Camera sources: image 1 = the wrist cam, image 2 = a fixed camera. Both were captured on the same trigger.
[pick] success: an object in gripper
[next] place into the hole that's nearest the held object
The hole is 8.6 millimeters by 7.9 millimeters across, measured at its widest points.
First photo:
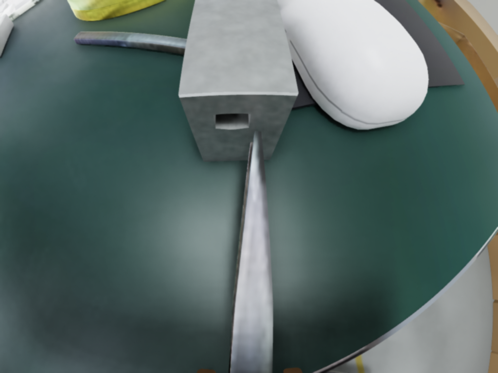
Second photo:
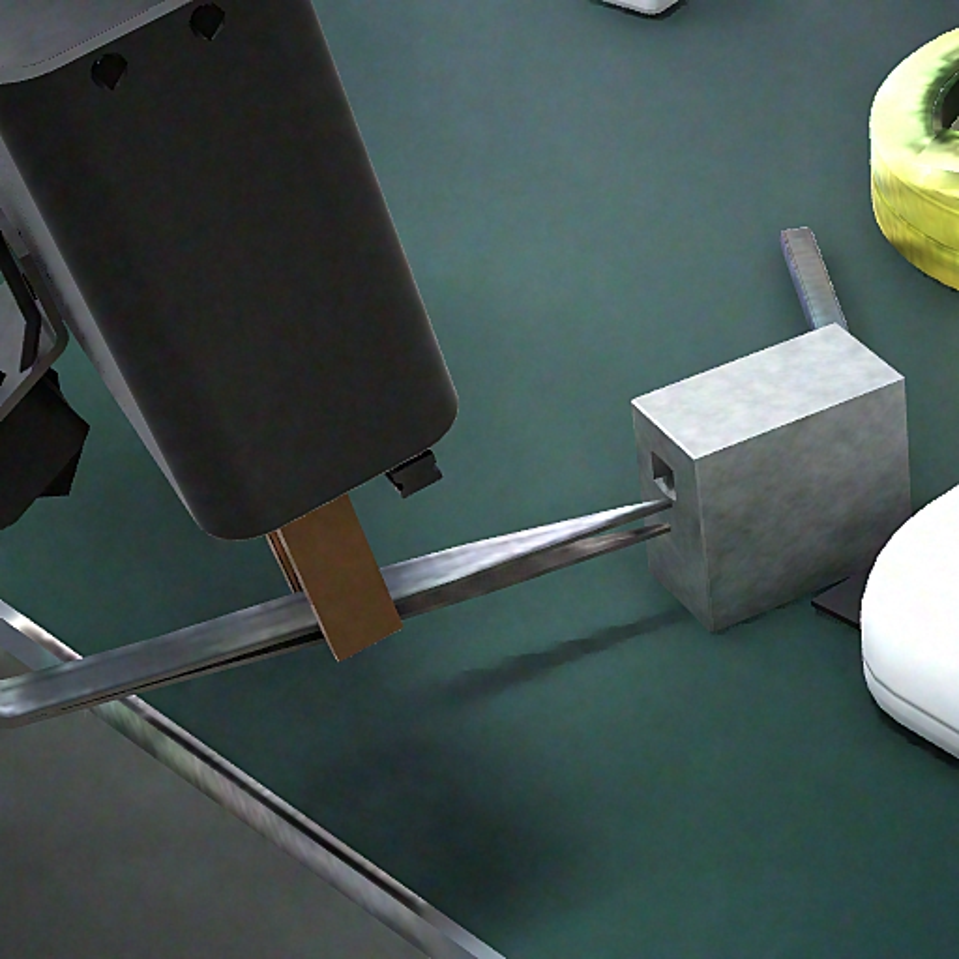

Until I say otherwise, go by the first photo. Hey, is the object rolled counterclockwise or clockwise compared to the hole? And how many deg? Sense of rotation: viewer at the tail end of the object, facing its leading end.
clockwise, 6°
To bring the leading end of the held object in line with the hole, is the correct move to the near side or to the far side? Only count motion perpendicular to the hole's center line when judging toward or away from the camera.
near side
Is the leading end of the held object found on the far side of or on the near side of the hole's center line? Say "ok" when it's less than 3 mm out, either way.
far side
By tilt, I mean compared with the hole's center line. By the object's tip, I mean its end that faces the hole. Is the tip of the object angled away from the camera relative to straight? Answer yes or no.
yes
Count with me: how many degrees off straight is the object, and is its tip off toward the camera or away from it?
3 degrees, away from the camera.
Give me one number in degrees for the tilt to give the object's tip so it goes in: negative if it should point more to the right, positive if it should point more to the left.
+4°
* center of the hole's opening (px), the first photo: [232, 122]
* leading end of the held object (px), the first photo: [255, 137]
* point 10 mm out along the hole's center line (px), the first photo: [233, 160]
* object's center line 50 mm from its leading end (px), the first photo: [250, 341]
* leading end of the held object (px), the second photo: [669, 514]
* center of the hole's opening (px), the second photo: [663, 476]
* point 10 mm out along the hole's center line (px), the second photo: [616, 494]
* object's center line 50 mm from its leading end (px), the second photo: [421, 586]
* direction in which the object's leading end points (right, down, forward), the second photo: [0.92, -0.26, 0.28]
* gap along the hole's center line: 2 mm
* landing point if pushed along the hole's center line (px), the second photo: [680, 510]
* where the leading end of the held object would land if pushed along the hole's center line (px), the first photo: [254, 129]
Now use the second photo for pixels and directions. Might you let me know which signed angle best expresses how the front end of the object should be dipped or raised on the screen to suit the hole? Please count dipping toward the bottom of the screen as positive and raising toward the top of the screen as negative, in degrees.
-5°
